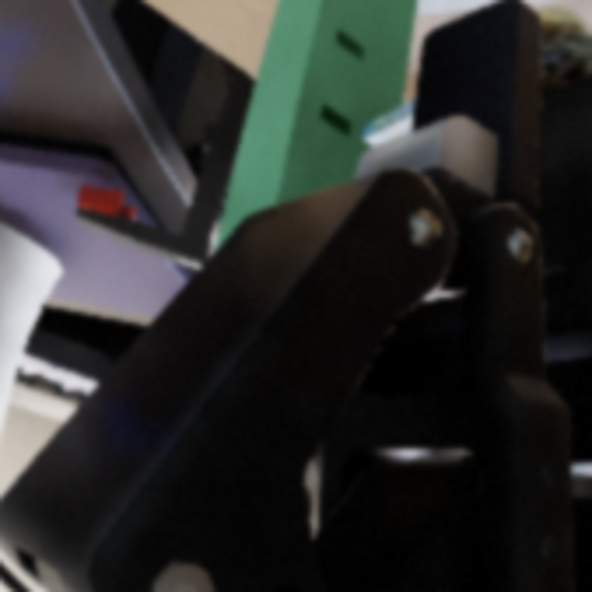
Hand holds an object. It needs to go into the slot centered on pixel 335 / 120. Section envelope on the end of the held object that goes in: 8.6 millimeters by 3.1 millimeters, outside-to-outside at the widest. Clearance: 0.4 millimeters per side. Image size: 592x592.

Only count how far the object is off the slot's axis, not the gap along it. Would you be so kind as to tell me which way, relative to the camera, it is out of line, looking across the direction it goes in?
Toward the camera
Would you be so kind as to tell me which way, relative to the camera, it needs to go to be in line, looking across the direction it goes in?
Away from the camera
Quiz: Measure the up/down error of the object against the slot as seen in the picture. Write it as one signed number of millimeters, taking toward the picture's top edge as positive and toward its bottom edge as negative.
-6.8 mm
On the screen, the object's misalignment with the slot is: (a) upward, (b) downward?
(b) downward
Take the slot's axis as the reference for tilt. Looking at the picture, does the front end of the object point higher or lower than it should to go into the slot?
lower
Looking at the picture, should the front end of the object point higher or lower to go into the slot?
higher
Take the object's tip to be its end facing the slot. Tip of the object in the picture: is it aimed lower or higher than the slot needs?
lower
